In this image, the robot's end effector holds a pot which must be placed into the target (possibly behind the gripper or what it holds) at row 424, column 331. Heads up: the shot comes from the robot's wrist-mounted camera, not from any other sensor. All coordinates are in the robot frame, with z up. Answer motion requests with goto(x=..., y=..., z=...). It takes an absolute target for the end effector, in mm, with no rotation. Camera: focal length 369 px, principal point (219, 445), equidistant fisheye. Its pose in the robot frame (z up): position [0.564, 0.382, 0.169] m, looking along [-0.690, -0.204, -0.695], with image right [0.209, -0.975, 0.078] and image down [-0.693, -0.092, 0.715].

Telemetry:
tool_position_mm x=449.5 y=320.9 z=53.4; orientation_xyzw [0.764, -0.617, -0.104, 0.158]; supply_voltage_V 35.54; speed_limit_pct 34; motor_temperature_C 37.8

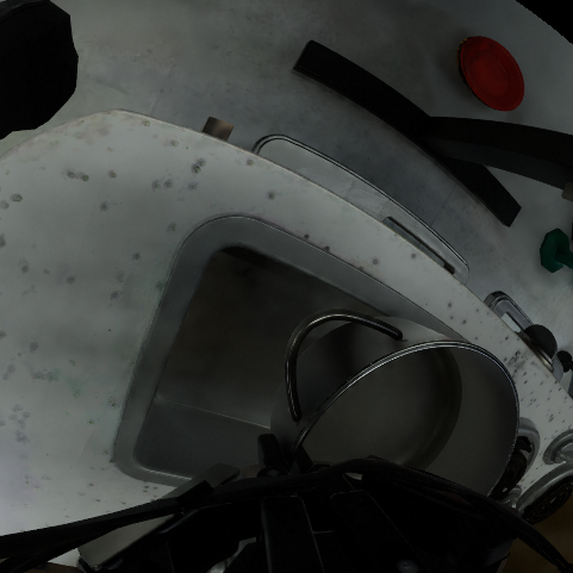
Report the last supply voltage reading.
35.54 V
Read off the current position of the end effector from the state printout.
x=449.5 y=320.9 z=53.4
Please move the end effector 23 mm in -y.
goto(x=449.5, y=297.9, z=53.4)
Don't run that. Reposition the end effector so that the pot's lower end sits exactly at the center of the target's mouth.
goto(x=421.7, y=326.2, z=36.6)
